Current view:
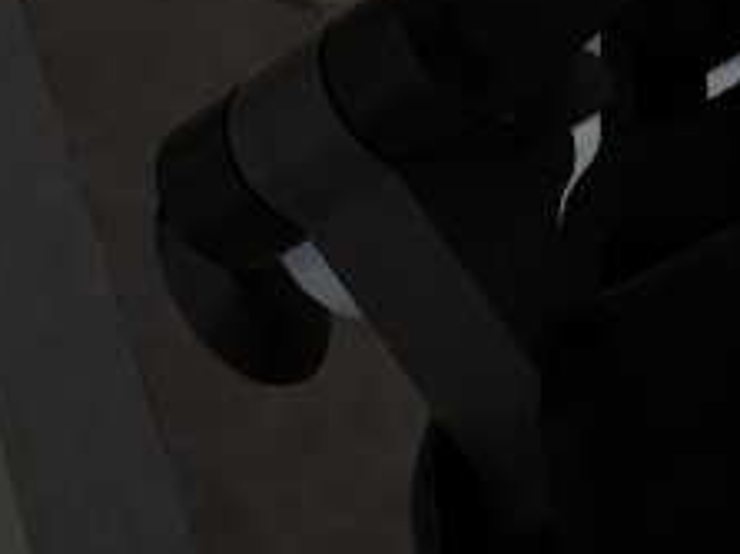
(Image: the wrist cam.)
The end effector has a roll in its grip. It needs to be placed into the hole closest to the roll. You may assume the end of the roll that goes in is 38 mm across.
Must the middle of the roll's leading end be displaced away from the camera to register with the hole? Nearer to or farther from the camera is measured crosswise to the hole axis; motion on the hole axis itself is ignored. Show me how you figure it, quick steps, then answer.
Leading end at (359, 206), hole at (247, 275)
Gap along the axis ≈ 17.8 mm
Pushed straight in, it lands at (279, 261)
Its miss has a component of 34.6 px away from the camera
Scale that way ≈ 3.47 px/mm
Offset = 34.6 / 3.47 = 10.0 mm
So: No
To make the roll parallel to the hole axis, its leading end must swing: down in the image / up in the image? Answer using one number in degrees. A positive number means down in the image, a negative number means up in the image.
7
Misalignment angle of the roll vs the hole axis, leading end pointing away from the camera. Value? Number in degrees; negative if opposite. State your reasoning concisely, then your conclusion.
If it were straight, the roll would be seen about 61° from end-on
It's seen about 38° from end-on
Its rear end leans 61 - 38 = 23° towards the camera, so its leading end points away from the camera
So: 23
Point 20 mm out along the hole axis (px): (340, 210)
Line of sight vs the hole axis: 57 degrees
